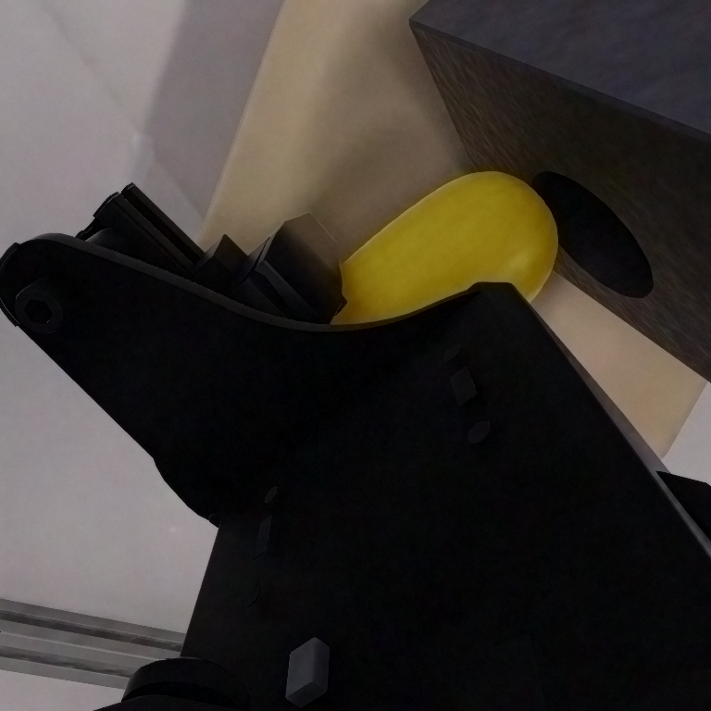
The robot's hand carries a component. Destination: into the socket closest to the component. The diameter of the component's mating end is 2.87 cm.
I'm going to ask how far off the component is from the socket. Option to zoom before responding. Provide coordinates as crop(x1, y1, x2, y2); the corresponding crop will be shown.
crop(341, 30, 711, 400)
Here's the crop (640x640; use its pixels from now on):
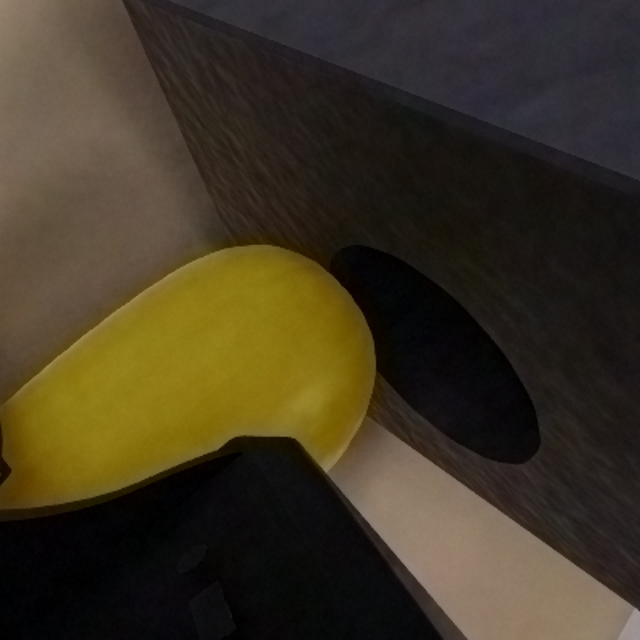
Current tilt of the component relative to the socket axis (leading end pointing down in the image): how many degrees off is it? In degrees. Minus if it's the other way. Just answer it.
-1
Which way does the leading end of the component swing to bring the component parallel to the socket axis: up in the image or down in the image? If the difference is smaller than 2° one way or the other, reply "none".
none
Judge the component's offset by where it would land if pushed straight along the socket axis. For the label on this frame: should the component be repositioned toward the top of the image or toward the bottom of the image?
Bottom
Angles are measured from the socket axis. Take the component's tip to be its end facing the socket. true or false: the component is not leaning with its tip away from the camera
true
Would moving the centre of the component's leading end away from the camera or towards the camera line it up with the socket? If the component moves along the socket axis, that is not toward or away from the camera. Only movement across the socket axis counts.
Towards
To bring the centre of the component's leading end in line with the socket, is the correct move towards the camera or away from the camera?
Towards
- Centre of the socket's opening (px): (427, 357)
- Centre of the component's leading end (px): (338, 291)
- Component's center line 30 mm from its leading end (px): (139, 468)
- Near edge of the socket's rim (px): (480, 324)
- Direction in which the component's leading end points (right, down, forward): [0.74, -0.66, -0.12]
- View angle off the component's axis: 75°
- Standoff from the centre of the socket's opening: 1.1 mm
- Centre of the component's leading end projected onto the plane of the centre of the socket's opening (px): (345, 284)
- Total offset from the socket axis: 12.7 mm
